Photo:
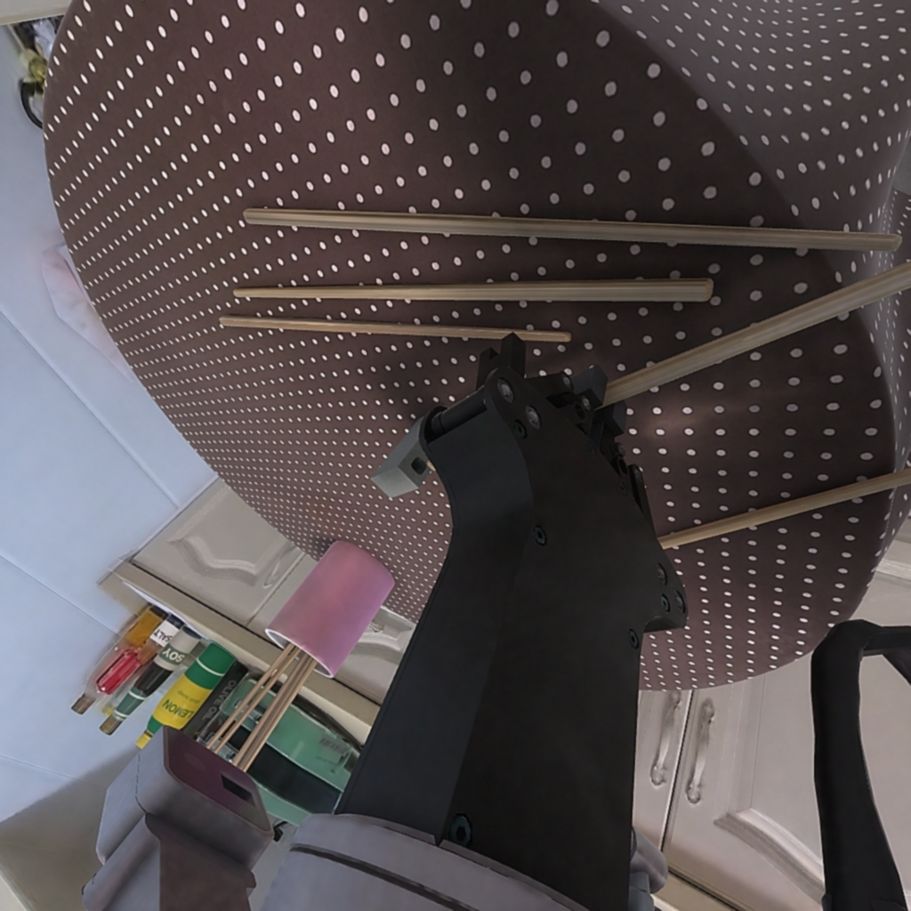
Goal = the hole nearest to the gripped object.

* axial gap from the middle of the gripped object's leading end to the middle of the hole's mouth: 13.9 mm

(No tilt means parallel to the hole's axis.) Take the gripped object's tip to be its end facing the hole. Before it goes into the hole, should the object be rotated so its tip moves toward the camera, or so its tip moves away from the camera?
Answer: It should be rotated so its tip moves away from the camera.

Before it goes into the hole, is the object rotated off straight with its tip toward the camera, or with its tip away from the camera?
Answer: It's rotated with its tip toward the camera.
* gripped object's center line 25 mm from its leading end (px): (463, 451)
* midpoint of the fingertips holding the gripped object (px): (590, 394)

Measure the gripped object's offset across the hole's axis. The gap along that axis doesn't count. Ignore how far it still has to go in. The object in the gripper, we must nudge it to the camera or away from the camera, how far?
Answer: Away from the camera, 2.0 mm.

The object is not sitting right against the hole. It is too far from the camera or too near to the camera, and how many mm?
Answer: Too near to the camera, by 2.0 mm.

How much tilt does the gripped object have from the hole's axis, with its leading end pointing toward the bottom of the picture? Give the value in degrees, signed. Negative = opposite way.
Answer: 0
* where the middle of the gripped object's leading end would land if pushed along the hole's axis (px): (417, 469)
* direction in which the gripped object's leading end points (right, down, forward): [-0.63, 0.25, 0.73]
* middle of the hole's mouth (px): (419, 465)
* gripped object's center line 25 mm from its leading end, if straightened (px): (461, 452)
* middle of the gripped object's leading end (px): (431, 464)

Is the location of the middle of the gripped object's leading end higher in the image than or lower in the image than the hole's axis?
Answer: lower

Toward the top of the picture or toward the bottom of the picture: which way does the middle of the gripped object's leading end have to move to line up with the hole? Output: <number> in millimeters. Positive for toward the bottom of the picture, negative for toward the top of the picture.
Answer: -1.7
